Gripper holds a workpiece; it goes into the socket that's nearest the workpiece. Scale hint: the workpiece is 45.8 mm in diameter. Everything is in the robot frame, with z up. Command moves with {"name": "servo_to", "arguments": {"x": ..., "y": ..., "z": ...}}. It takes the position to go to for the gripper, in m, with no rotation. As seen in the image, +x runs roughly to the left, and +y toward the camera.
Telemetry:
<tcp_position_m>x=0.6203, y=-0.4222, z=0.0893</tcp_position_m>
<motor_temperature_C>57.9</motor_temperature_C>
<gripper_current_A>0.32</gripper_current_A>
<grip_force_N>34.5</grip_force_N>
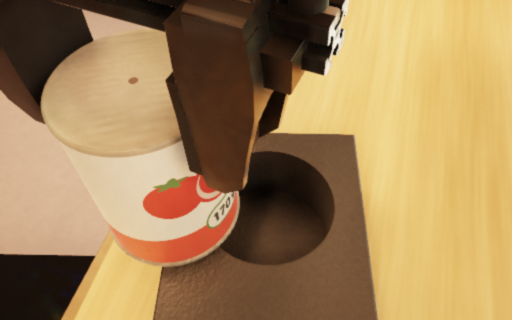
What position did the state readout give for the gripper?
x=0.6203, y=-0.4222, z=0.0893
